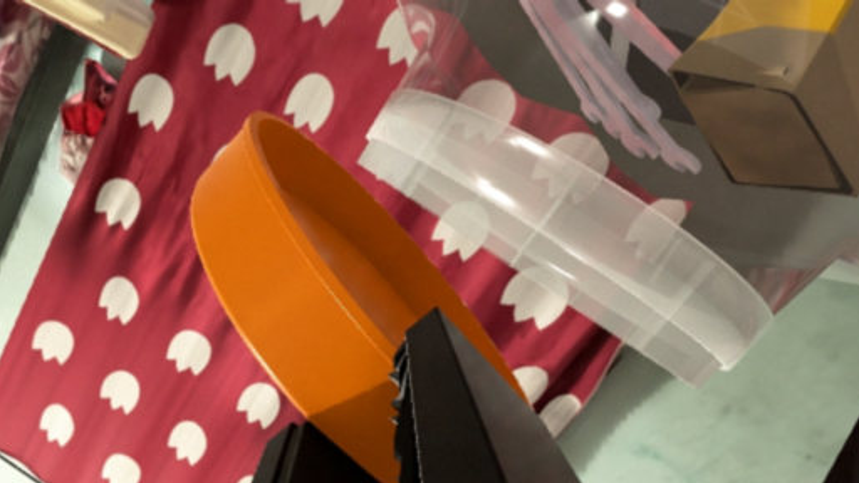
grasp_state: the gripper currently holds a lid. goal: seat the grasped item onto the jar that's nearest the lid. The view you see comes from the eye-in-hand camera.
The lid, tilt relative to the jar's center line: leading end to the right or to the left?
right
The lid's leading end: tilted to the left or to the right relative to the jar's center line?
right
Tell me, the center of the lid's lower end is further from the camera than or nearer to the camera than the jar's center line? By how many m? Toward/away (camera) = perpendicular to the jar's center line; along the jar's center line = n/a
Unclear from this view: somewhere between 0.0250 m nearer and 0.0010 m nearer. I'd look again from closer, or from another side.
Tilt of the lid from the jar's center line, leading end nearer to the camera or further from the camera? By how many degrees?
1° nearer
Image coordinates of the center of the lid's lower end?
[412, 274]
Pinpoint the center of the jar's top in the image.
[511, 266]
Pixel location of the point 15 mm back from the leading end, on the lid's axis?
[373, 307]
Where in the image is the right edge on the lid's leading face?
[544, 435]
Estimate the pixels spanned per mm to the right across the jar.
3.5
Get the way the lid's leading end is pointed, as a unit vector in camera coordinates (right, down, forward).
[0.74, -0.62, -0.27]
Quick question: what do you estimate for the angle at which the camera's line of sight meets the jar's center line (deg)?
90
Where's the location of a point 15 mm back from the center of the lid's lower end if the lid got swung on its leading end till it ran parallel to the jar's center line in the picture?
[383, 317]
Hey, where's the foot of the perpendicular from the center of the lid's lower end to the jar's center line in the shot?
[476, 313]
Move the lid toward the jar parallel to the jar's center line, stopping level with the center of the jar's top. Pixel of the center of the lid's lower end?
[447, 223]
